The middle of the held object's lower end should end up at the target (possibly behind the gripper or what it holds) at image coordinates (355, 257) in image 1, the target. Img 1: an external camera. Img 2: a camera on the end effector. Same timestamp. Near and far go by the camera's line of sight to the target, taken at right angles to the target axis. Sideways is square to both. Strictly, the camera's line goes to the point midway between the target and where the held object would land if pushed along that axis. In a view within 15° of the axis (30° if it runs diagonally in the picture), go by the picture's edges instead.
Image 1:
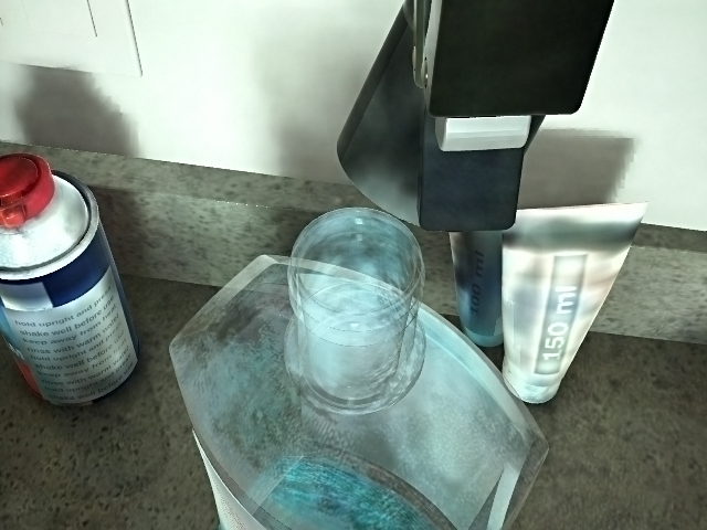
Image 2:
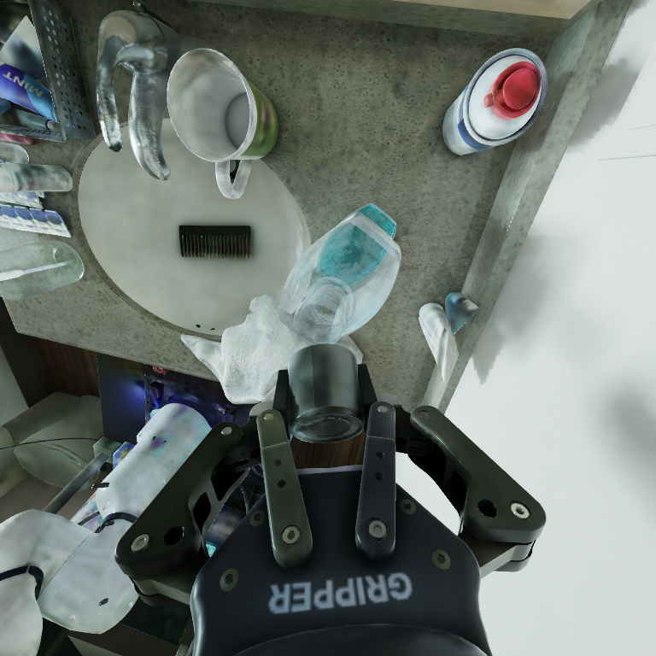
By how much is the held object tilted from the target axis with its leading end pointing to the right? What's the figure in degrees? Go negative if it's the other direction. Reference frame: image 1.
-20
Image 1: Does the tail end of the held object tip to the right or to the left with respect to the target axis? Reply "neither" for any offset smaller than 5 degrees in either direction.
right
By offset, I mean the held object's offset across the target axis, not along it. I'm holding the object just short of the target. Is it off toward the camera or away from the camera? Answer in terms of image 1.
It's off away from the camera.
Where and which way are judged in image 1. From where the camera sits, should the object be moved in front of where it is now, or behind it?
in front
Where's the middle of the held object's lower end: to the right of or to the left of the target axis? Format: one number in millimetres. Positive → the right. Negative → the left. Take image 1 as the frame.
+14.3
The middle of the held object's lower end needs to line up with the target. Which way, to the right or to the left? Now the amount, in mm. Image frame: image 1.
14.3 mm left
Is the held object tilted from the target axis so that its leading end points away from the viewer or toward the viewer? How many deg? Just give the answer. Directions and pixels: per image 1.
16 degrees toward
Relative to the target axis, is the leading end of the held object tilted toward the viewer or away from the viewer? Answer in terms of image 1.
toward
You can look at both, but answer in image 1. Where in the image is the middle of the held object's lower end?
(416, 176)
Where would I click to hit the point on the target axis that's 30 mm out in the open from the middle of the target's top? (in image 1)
(356, 182)
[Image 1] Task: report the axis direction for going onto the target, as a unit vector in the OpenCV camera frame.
[0.00, 0.59, 0.81]
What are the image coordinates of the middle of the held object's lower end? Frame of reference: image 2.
(322, 364)
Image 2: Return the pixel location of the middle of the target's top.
(317, 326)
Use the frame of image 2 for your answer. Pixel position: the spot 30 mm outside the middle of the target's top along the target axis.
(306, 348)
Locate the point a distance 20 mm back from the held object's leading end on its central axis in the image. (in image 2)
(324, 392)
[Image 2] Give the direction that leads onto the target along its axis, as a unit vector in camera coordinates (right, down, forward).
[0.19, -0.44, 0.88]
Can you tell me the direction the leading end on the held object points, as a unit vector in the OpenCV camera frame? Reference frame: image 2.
[-0.08, -0.74, 0.67]
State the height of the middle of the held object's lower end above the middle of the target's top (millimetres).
23.2
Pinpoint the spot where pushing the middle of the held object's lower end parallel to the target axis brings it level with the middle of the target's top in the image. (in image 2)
(329, 346)
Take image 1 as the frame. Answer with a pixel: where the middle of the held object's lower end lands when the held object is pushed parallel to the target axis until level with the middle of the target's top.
(411, 234)
